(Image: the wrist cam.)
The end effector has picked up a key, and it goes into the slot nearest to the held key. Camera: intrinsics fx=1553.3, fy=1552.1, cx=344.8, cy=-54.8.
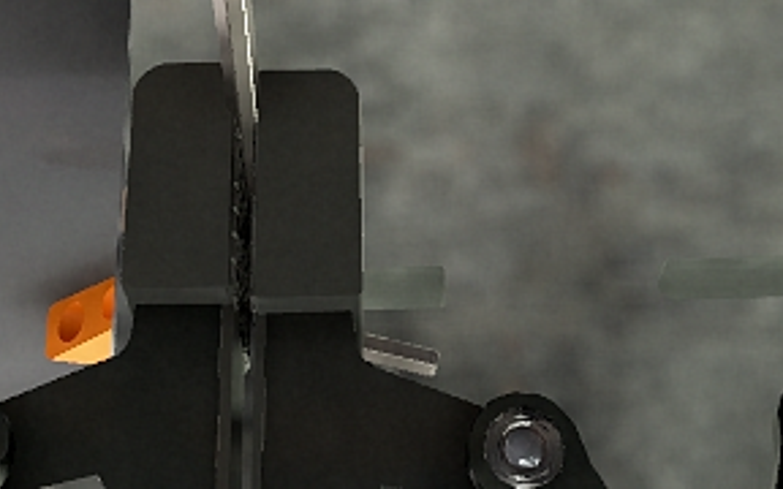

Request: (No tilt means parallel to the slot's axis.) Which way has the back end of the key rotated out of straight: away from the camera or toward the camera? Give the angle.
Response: Away from the camera, 5°
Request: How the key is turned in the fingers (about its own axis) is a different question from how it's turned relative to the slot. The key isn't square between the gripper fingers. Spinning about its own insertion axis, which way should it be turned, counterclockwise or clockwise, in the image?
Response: counterclockwise
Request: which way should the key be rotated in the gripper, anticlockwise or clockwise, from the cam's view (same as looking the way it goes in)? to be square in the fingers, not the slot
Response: anticlockwise
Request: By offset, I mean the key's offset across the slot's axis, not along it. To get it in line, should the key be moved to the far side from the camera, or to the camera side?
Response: To the far side from the camera, 6.8 mm.
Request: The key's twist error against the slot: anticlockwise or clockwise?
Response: The twist error is clockwise.
